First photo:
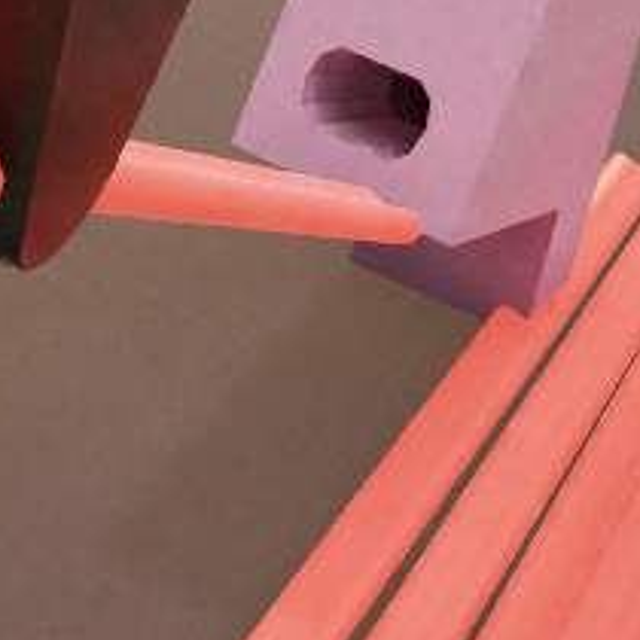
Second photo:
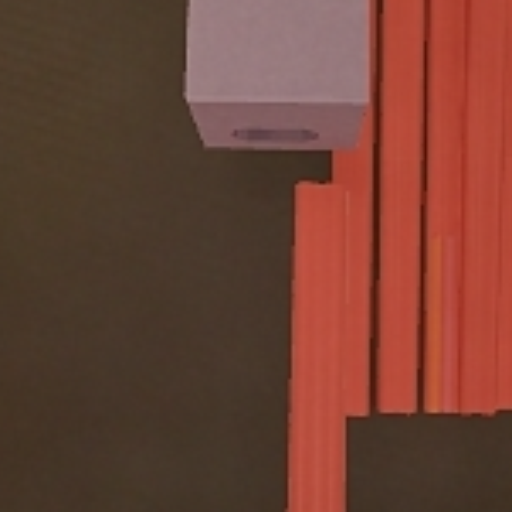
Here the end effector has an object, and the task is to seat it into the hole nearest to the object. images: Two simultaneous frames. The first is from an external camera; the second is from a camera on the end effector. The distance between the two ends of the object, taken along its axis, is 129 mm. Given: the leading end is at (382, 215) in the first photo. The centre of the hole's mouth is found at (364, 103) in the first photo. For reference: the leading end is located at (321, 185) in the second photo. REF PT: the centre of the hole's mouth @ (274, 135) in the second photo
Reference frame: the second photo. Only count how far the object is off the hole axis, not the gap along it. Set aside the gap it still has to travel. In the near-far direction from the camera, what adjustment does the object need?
Move it nearer the camera.
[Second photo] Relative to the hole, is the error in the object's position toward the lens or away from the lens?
Away from the lens
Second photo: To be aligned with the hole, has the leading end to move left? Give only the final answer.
yes
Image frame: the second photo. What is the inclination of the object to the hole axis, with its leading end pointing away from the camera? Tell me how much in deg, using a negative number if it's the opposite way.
7
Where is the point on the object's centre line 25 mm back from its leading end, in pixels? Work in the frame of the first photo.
(285, 200)
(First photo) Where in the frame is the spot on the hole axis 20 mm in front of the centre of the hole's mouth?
(279, 109)
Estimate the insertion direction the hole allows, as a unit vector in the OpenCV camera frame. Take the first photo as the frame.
[0.45, 0.00, 0.89]
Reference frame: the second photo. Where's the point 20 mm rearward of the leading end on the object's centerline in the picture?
(319, 342)
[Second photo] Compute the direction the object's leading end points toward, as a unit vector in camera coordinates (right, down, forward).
[0.01, -0.95, 0.33]
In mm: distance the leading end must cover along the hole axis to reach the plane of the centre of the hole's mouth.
5.0 mm
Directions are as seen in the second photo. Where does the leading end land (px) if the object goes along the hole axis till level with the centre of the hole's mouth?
(322, 148)
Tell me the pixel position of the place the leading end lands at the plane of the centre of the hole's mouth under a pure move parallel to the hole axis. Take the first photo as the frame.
(400, 210)
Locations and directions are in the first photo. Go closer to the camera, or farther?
Farther.
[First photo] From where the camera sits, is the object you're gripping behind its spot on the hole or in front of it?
In front
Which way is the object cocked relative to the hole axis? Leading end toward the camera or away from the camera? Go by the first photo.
away
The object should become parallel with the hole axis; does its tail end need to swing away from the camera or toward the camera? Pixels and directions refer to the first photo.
away
